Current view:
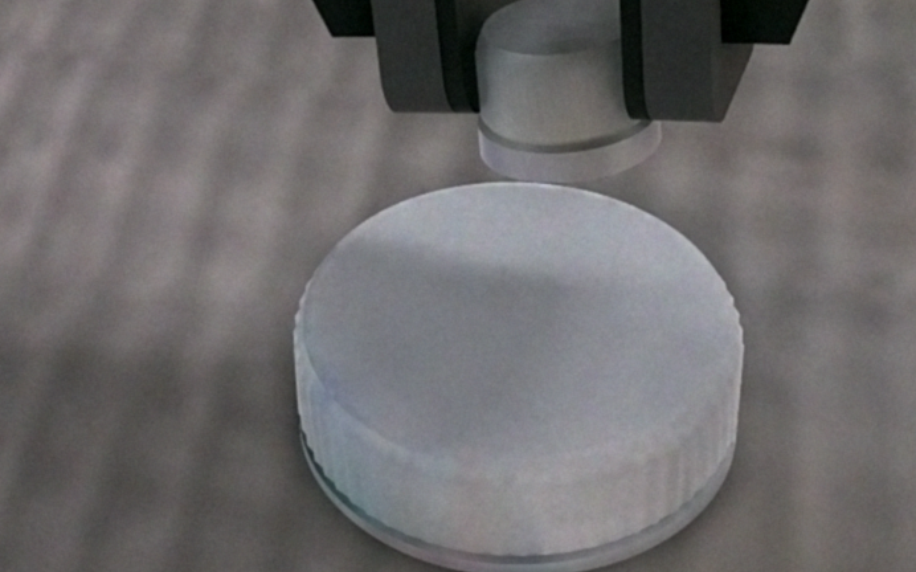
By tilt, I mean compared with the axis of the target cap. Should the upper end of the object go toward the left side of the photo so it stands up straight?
No
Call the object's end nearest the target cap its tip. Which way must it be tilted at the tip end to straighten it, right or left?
left
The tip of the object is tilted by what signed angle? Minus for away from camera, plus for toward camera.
+12°
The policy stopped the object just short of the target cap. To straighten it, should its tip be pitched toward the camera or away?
Its tip should be pitched away from the camera.
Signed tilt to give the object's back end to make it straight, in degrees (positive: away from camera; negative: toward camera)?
-12°
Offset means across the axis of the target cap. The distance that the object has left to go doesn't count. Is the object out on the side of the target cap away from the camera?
No
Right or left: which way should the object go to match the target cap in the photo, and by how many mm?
Left, 4 mm
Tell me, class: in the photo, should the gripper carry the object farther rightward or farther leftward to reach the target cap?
It should carry it farther leftward.
